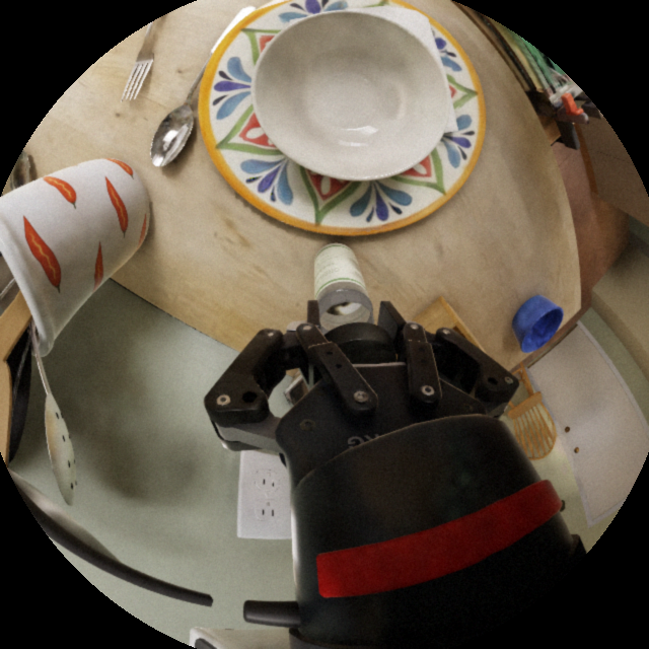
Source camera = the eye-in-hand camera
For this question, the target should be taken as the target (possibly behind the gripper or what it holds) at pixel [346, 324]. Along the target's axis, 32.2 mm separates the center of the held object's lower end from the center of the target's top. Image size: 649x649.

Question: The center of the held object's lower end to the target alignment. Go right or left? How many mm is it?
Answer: 2.3 mm left
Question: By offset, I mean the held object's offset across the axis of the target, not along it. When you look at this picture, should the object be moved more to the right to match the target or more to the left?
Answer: left
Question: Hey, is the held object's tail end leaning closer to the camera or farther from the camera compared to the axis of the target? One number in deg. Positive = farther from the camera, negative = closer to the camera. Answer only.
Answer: 2
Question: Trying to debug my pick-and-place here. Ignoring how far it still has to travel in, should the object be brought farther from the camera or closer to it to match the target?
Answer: Farther
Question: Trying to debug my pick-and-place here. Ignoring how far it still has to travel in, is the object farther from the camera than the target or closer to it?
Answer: Closer
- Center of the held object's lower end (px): (354, 350)
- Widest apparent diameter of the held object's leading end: 77 px
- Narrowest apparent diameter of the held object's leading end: 50 px
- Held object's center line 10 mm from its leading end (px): (356, 362)
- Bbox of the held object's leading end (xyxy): [315, 321, 391, 373]
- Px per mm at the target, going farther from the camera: 1.0
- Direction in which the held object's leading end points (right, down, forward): [-0.06, -0.68, 0.73]
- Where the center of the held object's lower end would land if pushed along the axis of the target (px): (348, 318)
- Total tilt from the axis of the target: 2°
